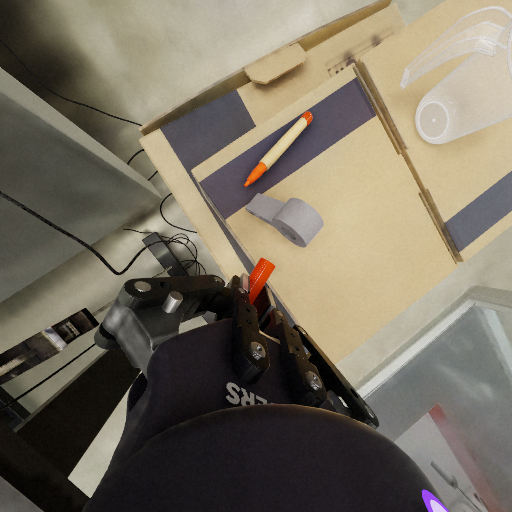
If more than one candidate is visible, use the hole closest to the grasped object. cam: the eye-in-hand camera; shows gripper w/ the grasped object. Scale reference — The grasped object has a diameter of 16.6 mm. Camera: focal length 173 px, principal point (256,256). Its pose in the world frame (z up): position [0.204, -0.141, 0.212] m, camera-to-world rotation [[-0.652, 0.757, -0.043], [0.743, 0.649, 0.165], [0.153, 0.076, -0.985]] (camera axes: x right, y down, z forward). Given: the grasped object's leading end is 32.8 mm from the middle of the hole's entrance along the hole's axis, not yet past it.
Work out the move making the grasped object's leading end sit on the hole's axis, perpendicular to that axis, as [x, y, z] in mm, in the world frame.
[0.0, -3.4, 0.8]
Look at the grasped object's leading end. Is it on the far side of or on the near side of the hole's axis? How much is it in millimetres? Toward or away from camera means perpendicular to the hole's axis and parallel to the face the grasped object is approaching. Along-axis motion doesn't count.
Hard to tell from this view: probably between 8.0 mm to the near side and 7.0 mm to the far side. A closer look or another angle would help.
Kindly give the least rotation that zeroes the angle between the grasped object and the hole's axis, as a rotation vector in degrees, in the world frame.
[0, 4, -8]
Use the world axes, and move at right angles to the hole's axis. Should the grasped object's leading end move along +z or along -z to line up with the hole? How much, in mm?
Can't tell exactly from this view: probably between 8.0 mm -z and 4.0 mm +z. A closer look or another angle would help.
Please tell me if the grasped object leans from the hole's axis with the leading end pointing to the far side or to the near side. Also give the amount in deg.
far side, 2°
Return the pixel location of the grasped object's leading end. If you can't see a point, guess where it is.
(268,261)
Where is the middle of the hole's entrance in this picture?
(288,233)
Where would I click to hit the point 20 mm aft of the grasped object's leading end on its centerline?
(257,279)
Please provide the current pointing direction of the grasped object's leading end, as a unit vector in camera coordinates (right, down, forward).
[0.53, -0.84, 0.09]
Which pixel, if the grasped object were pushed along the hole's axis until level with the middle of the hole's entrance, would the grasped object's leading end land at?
(290,235)
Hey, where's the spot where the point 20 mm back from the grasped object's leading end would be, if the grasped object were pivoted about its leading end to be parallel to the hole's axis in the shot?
(254,277)
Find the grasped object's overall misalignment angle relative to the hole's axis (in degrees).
9°
